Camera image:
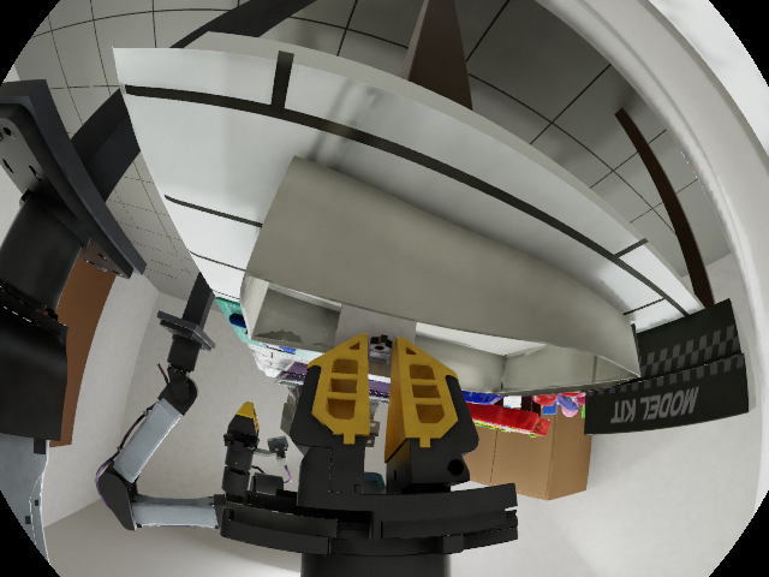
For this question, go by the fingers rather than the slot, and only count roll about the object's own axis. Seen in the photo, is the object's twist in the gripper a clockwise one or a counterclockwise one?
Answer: It's a clockwise twist.
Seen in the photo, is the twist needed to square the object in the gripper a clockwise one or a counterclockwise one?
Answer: It's a counterclockwise twist.
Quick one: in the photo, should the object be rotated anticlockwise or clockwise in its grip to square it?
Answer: It should be rotated anticlockwise in its grip.
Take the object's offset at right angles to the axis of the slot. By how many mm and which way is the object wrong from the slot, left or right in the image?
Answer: 3.4 mm left
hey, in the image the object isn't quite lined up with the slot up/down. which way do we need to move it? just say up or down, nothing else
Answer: down
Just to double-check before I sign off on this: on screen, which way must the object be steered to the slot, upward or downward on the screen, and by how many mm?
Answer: Downward, 3.2 mm
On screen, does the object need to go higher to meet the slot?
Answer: No
